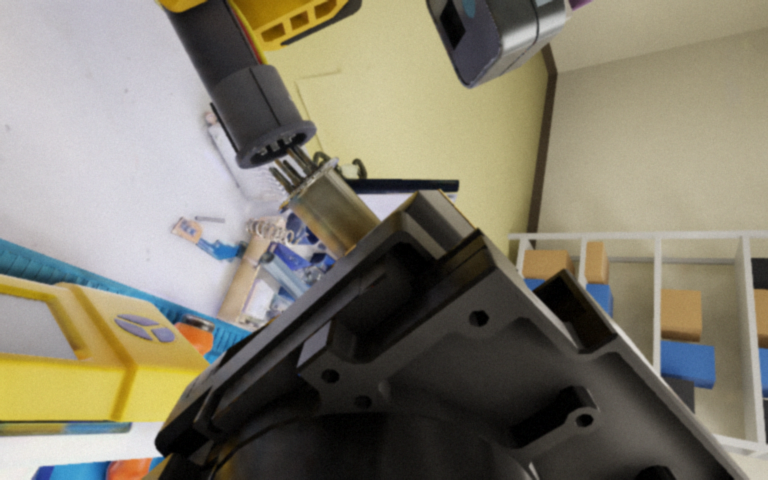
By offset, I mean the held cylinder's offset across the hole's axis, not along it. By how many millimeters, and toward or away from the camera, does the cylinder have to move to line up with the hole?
2 mm toward the camera.
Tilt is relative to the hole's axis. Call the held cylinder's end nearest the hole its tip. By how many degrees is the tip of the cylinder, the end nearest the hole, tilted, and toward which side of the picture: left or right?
16° to the left
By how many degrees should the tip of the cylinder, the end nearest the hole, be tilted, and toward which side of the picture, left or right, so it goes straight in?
16° to the right
